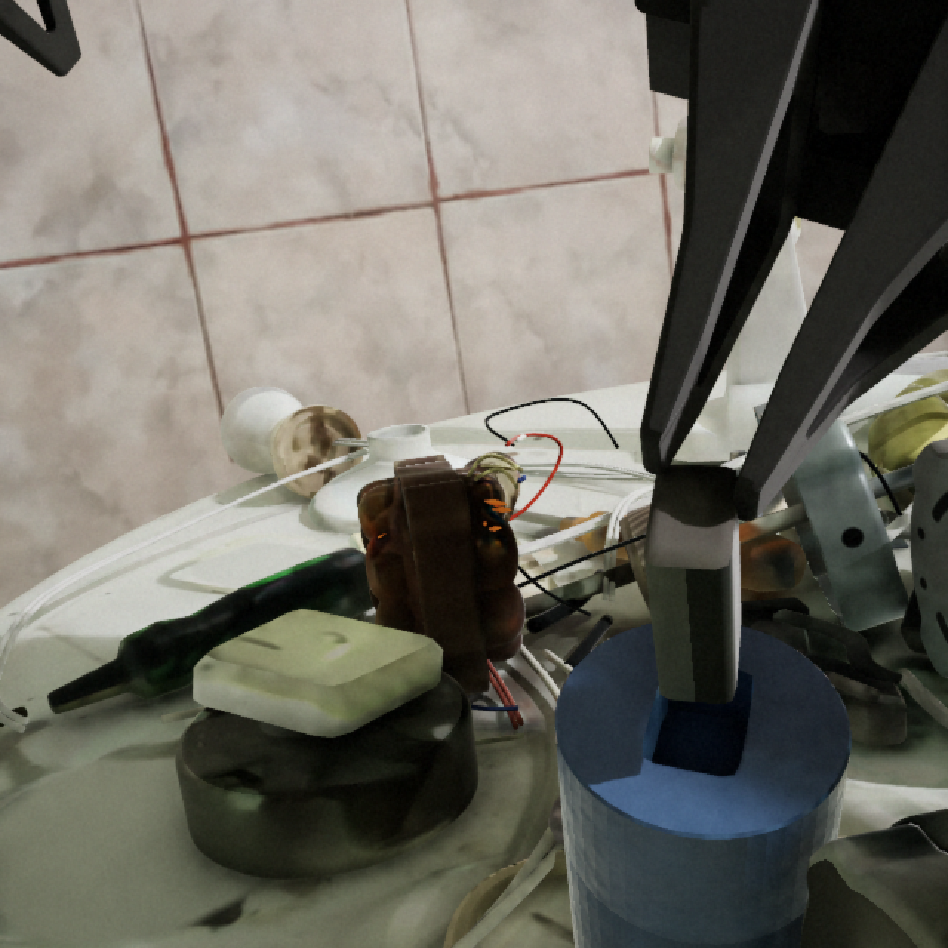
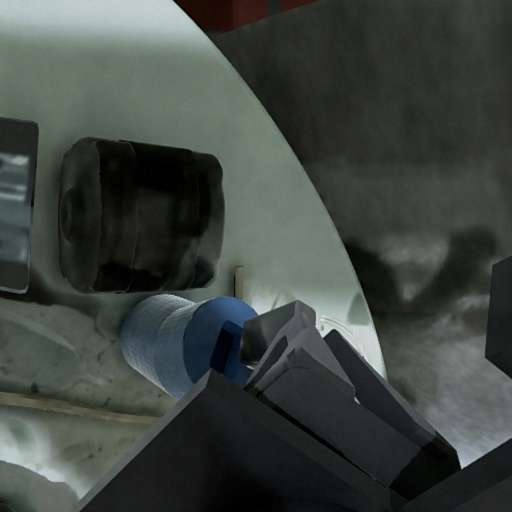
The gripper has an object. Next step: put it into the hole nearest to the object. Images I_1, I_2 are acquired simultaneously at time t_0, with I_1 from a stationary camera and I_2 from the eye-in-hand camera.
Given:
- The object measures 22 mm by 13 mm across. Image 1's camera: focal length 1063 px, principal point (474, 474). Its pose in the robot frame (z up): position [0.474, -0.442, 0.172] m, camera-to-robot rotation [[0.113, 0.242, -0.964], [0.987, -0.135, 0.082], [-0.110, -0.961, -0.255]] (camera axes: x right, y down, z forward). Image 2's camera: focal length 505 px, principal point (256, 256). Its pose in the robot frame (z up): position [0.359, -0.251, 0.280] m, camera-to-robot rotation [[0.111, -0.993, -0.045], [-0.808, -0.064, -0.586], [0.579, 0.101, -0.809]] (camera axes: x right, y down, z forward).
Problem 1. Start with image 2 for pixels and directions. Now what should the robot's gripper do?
Swing the object's back end 7 deg toward the bottom of the picture and 7 deg to the near side, pivoting on its leading end. Roll it 5 deg clockwise, as seen from its back end. Then slide it straight in.
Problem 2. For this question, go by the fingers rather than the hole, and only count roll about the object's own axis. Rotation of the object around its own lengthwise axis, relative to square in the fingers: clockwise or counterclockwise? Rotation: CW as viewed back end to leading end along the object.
Counterclockwise
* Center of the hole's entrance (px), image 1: (699, 715)
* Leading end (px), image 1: (701, 653)
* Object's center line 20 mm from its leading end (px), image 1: (696, 579)
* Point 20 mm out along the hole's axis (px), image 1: (702, 635)
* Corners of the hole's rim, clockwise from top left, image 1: (666, 657), (756, 673), (737, 780), (637, 760)
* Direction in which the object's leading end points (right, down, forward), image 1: [0.18, 0.72, 0.67]
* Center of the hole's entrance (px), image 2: (230, 349)
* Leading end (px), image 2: (249, 345)
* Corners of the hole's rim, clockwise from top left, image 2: (225, 317), (251, 333), (235, 381), (207, 366)
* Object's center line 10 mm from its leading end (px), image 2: (263, 340)
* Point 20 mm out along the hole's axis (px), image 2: (254, 345)
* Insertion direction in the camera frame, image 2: [-0.61, 0.23, 0.76]
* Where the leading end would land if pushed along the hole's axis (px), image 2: (230, 348)
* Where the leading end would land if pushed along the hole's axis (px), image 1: (699, 716)
